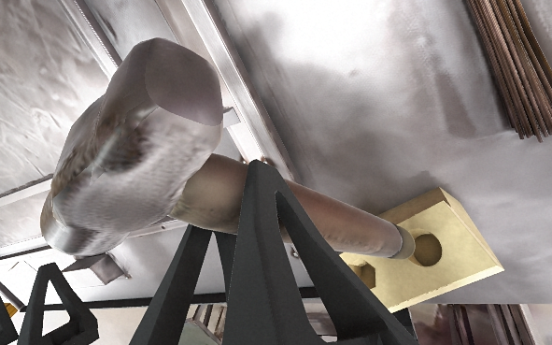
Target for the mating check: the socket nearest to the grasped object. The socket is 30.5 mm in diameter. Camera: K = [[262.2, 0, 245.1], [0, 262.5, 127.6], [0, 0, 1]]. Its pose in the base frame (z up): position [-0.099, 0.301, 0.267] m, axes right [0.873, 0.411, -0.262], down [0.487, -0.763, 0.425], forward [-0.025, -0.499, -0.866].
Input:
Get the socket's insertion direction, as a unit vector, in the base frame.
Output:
[0.80, -0.30, -0.51]

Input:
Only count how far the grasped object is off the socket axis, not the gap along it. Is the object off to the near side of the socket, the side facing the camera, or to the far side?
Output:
far

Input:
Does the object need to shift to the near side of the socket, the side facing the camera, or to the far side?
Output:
near

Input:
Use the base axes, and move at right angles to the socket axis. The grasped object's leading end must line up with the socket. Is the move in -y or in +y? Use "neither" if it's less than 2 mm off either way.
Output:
+y

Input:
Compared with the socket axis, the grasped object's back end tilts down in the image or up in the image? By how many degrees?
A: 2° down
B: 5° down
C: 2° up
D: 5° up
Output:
A

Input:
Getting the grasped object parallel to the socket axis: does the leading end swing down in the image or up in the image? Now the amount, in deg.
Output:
Down, 2°

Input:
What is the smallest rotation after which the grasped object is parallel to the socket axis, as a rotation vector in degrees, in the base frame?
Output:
[-1, -2, 0]

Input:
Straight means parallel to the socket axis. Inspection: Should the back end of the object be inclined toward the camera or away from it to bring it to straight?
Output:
The back end should be inclined 2° away from the camera.

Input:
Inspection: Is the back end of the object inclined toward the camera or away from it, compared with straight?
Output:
The back end is inclined 2° toward the camera.

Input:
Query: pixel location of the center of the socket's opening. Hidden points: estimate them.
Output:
(420, 247)

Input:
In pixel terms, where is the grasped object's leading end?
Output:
(398, 242)

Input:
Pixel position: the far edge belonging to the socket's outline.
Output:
(402, 239)

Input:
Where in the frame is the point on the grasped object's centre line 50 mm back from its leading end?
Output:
(374, 236)

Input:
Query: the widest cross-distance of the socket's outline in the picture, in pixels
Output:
43 px

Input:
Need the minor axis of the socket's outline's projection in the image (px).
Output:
35 px

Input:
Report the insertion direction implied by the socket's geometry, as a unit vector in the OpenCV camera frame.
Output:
[0.71, 0.40, 0.58]

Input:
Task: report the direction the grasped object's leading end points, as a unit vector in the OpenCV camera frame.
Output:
[0.71, 0.36, 0.60]

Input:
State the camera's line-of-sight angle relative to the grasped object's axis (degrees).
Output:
18°

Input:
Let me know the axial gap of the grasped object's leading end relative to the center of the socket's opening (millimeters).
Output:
18.1 mm

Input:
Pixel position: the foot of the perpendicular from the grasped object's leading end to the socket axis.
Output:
(413, 243)

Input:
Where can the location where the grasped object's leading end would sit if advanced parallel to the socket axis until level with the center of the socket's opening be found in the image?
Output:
(405, 245)
